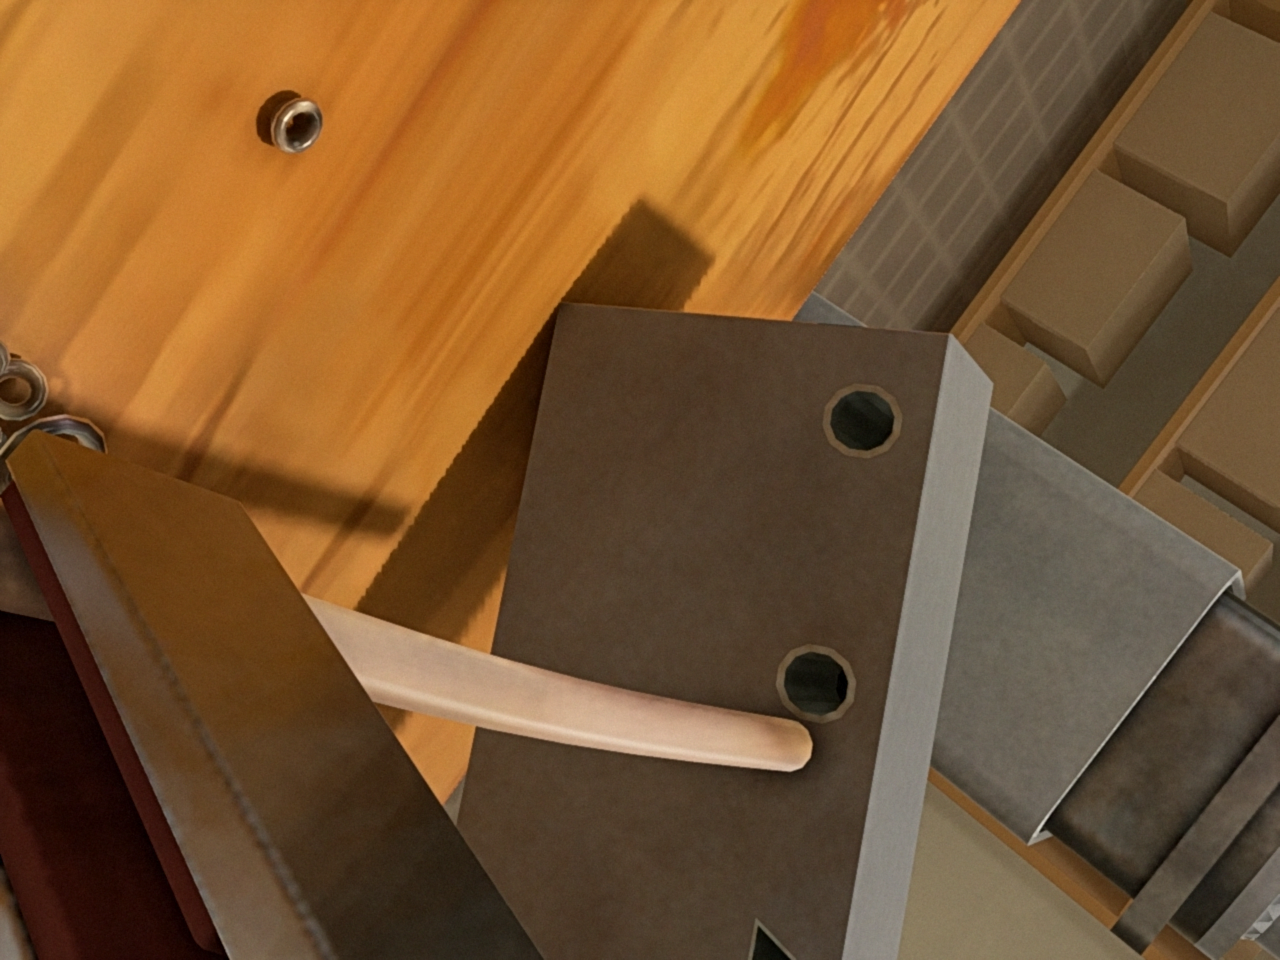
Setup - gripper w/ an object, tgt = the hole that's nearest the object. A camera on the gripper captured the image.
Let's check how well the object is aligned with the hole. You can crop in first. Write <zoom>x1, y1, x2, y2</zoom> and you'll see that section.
<zoom>620, 570, 930, 880</zoom>
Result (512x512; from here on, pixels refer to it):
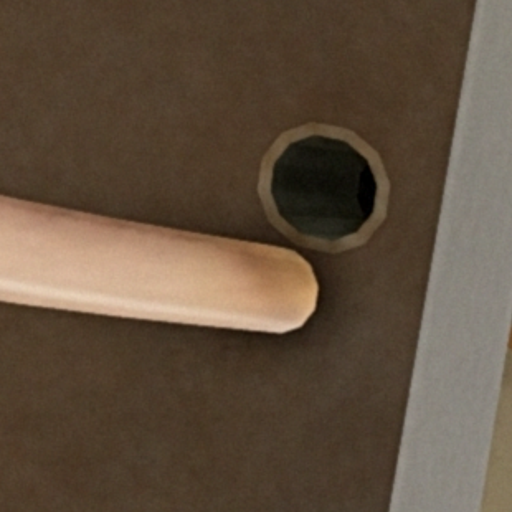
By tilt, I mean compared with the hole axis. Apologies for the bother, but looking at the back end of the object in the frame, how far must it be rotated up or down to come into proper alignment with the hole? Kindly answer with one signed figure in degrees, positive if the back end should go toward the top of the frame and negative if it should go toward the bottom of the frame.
-3°
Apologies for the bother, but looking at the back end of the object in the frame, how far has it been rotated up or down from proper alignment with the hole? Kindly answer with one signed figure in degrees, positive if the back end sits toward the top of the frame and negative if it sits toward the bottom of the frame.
+3°
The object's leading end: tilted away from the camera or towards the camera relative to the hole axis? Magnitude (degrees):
towards, 5°
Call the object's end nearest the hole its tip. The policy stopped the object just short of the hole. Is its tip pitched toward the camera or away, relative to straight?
Its tip is pitched toward the camera.
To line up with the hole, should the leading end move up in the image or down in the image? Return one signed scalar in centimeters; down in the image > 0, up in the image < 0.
-1.07
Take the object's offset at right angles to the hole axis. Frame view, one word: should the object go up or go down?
up
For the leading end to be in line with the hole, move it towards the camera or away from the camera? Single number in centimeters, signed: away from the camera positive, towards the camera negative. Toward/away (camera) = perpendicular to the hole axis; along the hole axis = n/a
-0.34
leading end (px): (279, 289)
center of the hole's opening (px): (323, 187)
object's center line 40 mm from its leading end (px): (96, 266)
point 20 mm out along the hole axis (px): (260, 181)
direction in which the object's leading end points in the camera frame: [0.50, 0.22, 0.84]
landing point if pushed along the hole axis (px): (291, 289)
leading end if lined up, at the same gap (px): (311, 186)
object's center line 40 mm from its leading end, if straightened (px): (132, 294)
